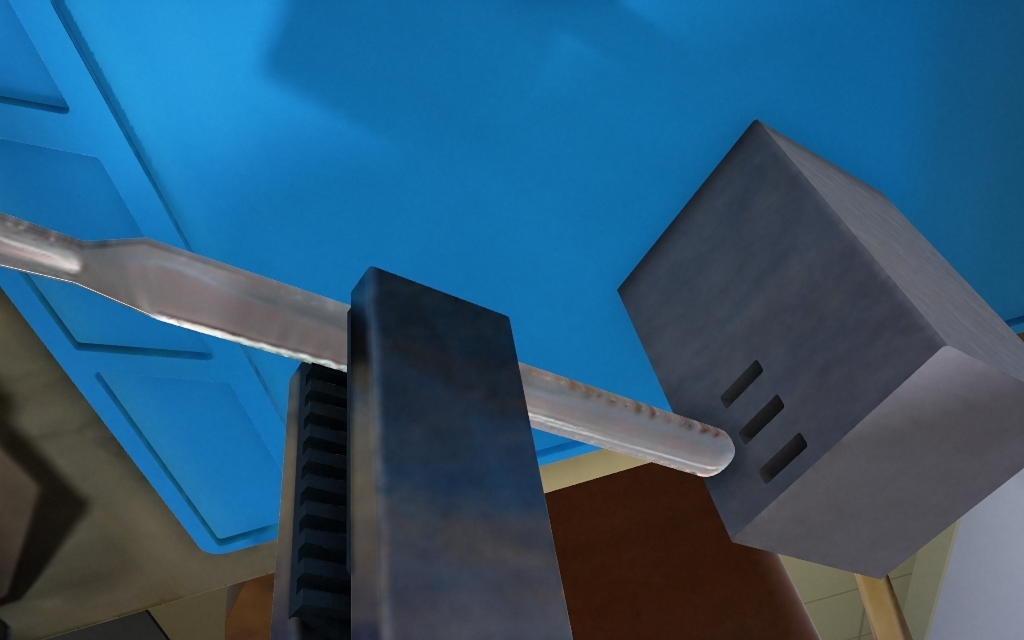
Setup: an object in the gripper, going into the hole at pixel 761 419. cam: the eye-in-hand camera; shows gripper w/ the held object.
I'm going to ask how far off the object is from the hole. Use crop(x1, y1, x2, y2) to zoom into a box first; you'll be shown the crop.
crop(580, 360, 820, 600)
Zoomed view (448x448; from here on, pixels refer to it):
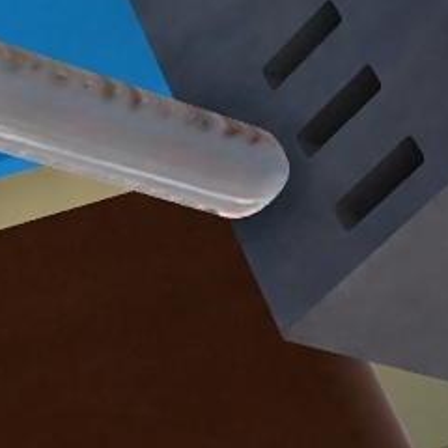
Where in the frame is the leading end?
x=276, y=186
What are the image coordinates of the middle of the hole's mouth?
x=338, y=111
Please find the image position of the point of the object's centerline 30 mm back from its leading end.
x=49, y=115
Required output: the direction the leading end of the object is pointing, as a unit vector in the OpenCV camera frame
[0.82, 0.30, 0.48]
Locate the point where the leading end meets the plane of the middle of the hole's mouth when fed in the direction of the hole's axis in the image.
x=297, y=193
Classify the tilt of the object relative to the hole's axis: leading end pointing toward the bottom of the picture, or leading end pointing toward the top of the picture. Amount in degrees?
0°
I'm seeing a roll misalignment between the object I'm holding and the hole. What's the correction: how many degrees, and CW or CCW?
12° CW
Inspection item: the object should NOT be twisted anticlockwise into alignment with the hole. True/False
True
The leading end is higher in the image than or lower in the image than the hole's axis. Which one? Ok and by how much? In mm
lower, 9.2 mm
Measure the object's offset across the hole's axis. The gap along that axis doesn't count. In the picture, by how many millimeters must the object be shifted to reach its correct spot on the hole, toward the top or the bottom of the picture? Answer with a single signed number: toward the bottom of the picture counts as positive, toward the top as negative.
-9.2 mm
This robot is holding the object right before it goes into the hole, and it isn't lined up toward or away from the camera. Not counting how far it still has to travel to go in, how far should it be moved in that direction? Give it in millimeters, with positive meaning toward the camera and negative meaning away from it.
+2.0 mm
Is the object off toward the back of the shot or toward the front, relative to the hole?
Toward the back
